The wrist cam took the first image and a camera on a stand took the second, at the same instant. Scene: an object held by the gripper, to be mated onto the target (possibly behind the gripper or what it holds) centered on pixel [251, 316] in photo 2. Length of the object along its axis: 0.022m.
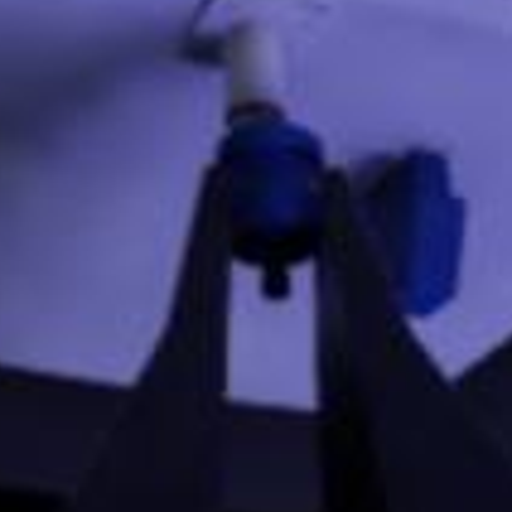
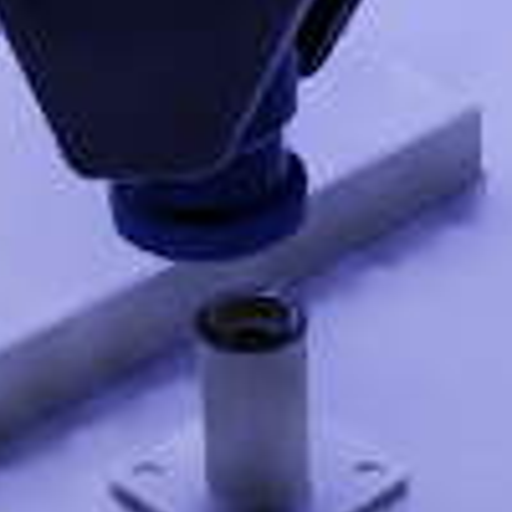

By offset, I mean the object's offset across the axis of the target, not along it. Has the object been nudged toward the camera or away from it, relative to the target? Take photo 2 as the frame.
Away from it

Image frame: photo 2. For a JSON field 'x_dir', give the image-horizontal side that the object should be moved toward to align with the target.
right

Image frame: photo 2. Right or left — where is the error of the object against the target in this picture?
Left
